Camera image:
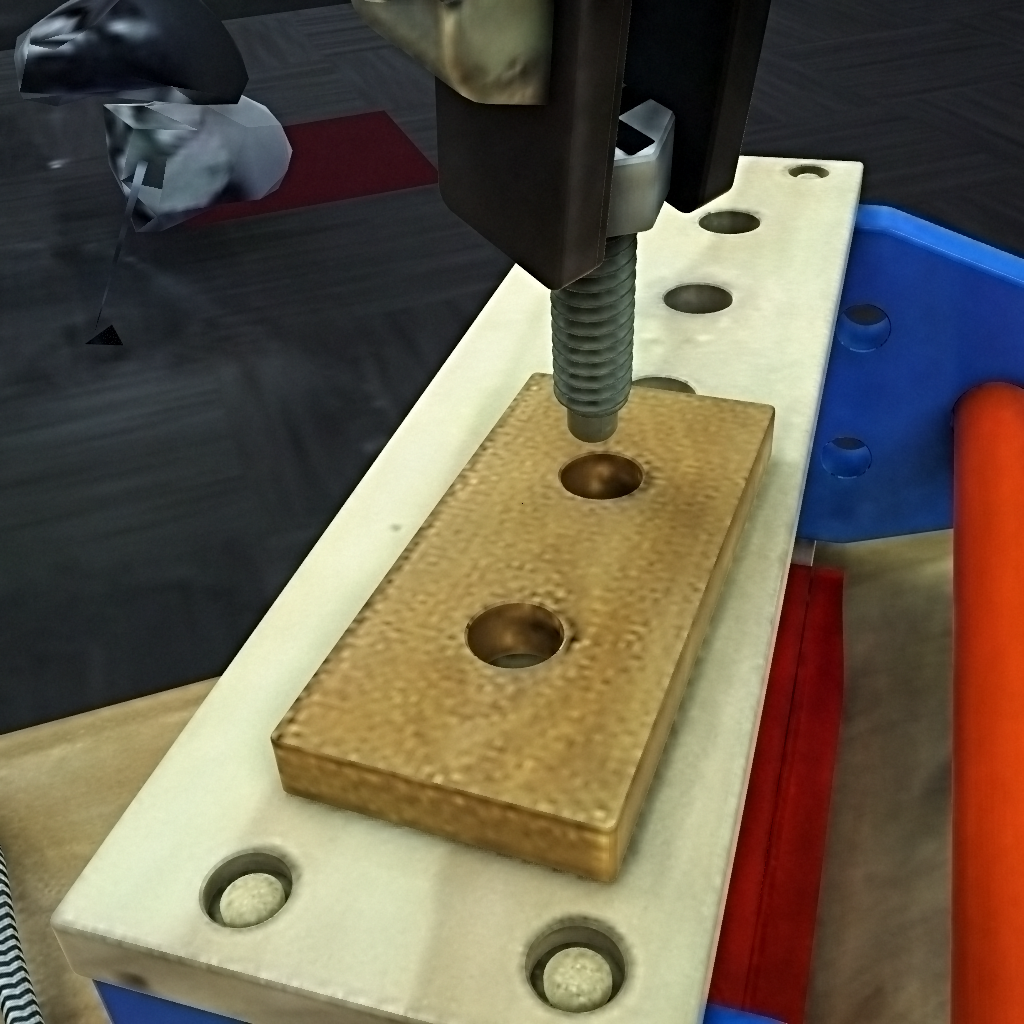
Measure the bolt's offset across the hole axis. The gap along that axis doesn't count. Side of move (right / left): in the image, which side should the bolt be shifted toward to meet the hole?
Right

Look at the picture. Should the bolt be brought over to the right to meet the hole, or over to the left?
right

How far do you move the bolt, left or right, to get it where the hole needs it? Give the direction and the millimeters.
1.2 mm right

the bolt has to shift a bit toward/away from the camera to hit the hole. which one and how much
toward, 1.7 mm

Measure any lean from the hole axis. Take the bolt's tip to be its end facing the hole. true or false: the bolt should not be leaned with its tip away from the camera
true
